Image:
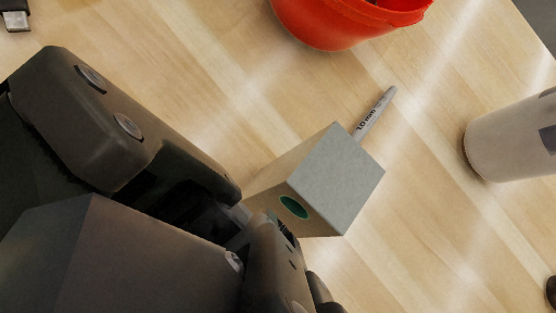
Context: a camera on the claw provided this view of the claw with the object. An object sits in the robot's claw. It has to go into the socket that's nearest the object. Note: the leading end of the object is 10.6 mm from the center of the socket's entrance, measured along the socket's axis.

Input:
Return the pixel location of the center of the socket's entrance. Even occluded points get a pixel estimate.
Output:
[293, 207]
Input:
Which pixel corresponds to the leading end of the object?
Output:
[280, 225]
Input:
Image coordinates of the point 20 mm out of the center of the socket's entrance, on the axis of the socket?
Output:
[266, 241]
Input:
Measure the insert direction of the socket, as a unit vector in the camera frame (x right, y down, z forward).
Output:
[0.60, -0.68, 0.43]
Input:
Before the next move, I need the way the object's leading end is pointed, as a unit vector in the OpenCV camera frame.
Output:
[0.70, -0.61, 0.38]
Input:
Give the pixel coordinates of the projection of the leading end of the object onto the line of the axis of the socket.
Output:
[279, 224]
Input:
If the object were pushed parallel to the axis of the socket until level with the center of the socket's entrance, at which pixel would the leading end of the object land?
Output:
[294, 207]
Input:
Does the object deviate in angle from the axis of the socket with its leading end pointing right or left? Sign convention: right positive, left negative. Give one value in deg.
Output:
7
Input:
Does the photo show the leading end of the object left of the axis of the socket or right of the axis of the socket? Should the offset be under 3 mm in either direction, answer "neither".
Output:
neither
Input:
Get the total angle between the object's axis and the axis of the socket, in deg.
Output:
7
